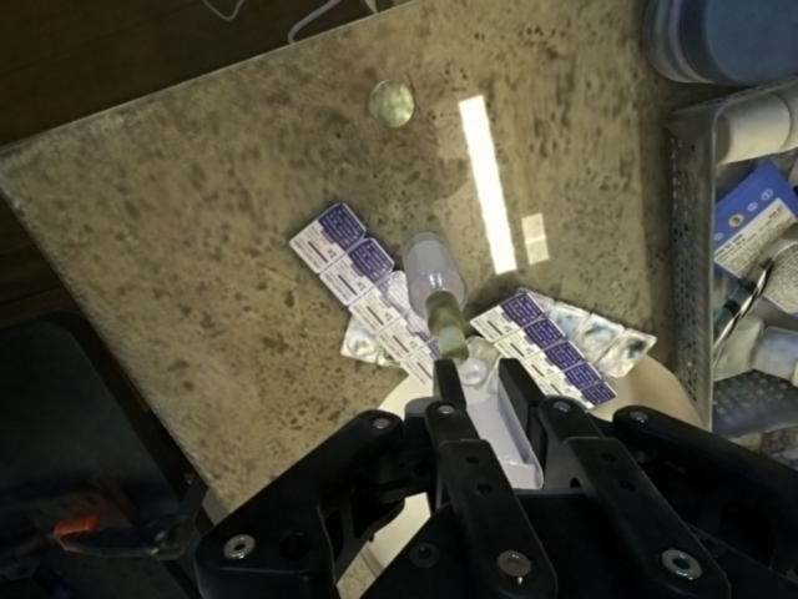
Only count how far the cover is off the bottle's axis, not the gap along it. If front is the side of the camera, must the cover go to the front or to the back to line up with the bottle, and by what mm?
To the front, 1.8 mm.

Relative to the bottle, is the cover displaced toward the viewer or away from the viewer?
Away from the viewer

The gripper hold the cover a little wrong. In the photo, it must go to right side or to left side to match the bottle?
Left side

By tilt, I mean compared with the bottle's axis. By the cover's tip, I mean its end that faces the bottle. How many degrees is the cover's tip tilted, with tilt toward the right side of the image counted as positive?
-2°

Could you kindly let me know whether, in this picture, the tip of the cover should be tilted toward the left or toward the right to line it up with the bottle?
The tip should be tilted toward the right.

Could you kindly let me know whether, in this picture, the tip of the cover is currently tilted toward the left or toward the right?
The tip is tilted toward the left.

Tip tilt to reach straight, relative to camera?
5° toward the camera.
